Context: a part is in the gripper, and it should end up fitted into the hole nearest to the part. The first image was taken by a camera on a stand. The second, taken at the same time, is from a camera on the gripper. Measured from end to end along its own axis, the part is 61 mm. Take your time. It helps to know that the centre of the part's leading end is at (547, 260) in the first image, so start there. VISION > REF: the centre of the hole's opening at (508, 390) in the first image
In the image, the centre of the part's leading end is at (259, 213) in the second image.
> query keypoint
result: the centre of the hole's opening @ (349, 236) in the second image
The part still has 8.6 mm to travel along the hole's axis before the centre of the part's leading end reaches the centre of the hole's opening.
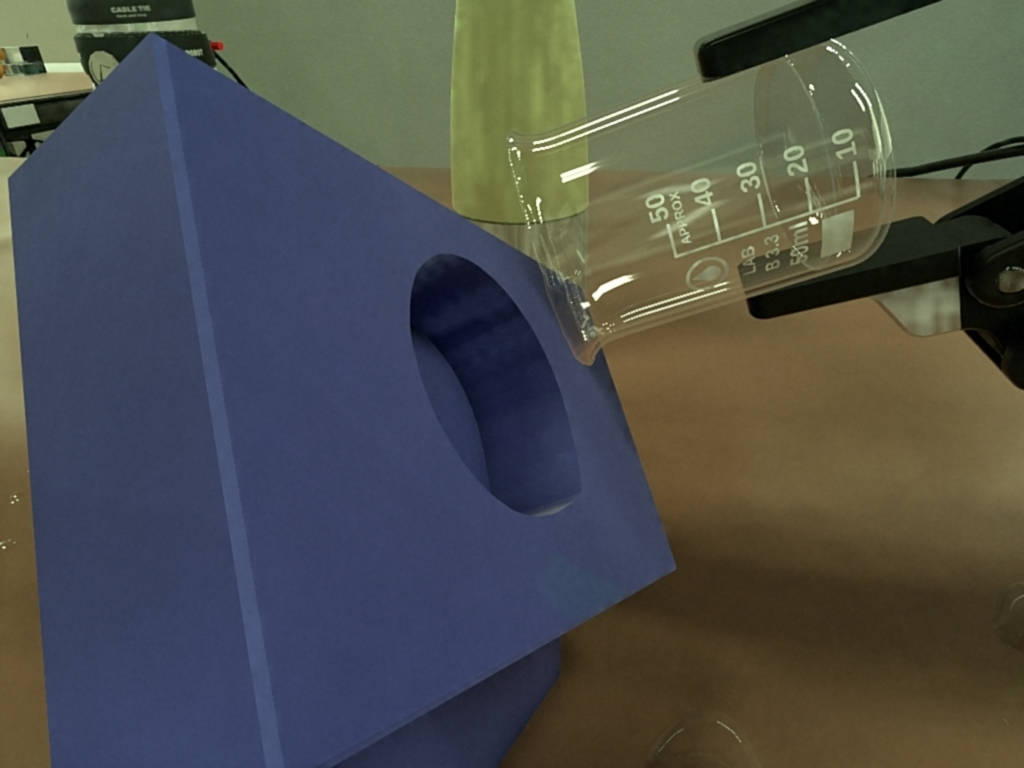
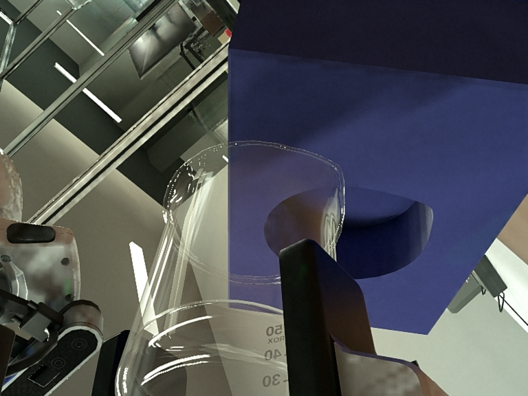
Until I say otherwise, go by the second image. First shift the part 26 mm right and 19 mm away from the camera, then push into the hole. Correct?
Not yet. Tilt the part's tail end 3.5 deg left and 15.1 deg away from the camera, pivoting on its leading end. Then make that move, and guide it straight in.
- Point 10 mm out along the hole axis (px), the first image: (556, 369)
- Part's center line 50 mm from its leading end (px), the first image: (793, 177)
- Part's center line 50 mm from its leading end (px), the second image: (242, 370)
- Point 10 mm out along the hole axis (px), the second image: (349, 264)
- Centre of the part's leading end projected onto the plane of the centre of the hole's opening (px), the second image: (263, 189)
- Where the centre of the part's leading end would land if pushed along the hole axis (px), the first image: (513, 278)

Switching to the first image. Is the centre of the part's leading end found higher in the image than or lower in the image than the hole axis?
Higher

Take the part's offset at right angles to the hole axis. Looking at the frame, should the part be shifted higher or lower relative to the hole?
Lower
